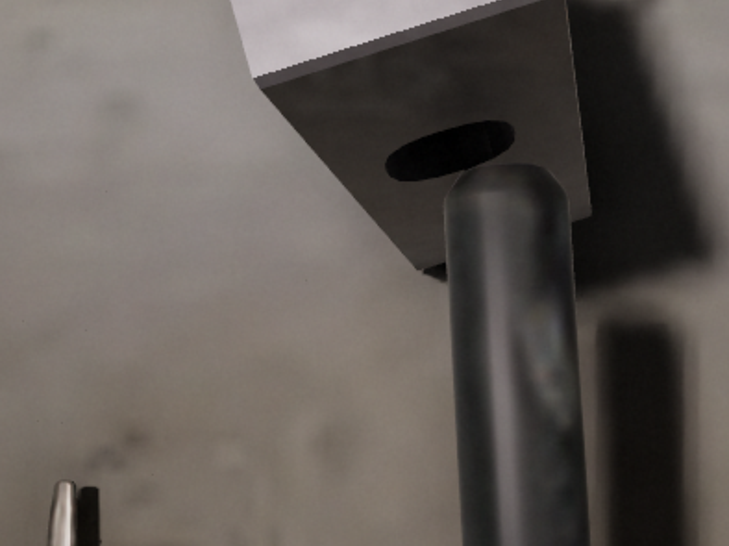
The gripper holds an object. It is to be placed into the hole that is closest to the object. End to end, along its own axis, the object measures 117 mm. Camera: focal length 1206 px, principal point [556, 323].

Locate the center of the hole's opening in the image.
[450, 152]

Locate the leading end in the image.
[504, 171]

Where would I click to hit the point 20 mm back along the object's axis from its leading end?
[521, 458]

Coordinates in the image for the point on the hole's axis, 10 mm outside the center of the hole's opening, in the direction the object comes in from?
[489, 276]

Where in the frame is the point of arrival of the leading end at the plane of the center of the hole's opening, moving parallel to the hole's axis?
[486, 115]

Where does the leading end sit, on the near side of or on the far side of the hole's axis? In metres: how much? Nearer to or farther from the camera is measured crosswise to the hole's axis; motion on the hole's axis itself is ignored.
near side, 0.005 m

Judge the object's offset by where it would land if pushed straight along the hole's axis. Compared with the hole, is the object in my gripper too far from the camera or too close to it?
It's too close to the camera.

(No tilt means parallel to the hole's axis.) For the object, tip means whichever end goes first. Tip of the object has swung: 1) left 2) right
2

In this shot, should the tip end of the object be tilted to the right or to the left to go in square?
It should be tilted to the left.

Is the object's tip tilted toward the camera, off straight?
Yes.

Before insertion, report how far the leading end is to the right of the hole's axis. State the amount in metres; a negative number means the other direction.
0.003

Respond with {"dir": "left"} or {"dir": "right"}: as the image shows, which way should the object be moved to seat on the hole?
{"dir": "left"}

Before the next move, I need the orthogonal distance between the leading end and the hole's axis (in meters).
0.006 m
